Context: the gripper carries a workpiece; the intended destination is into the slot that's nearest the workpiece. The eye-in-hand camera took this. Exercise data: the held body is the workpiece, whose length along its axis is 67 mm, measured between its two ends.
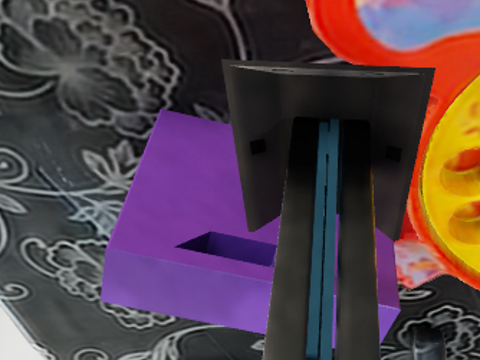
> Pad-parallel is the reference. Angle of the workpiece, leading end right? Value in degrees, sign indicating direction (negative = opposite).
0
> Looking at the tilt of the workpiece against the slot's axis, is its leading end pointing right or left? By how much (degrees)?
12° right
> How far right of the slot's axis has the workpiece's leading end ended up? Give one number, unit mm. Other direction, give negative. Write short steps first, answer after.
Leading end at (323, 223), slot at (242, 249)
Gap along the axis ≈ 27.8 mm
Pushed straight in, it lands at (298, 283)
Its miss has a component of 64.1 px right
Scale that way ≈ 3.26 px/mm
Offset = 64.1 / 3.26 = 19.7 mm
Answer: 19.7
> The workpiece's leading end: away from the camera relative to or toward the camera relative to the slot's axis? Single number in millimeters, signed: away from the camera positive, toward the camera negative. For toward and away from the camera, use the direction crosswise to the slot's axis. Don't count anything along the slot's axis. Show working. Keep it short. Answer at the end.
Leading end at (323, 223), slot at (242, 249)
Gap along the axis ≈ 27.8 mm
Pushed straight in, it lands at (298, 283)
Its miss has a component of 11.7 px toward the camera
Scale that way ≈ 2.64 px/mm
Offset = 11.7 / 2.64 = 4.4 mm
Answer: -4.4
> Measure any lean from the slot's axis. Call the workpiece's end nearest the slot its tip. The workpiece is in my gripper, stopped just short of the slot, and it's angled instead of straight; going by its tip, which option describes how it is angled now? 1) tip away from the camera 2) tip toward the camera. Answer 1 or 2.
1
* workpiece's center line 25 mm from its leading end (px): (324, 171)
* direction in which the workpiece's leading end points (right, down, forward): [0.03, 0.68, 0.73]
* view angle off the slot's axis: 39°
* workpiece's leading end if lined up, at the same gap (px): (261, 187)
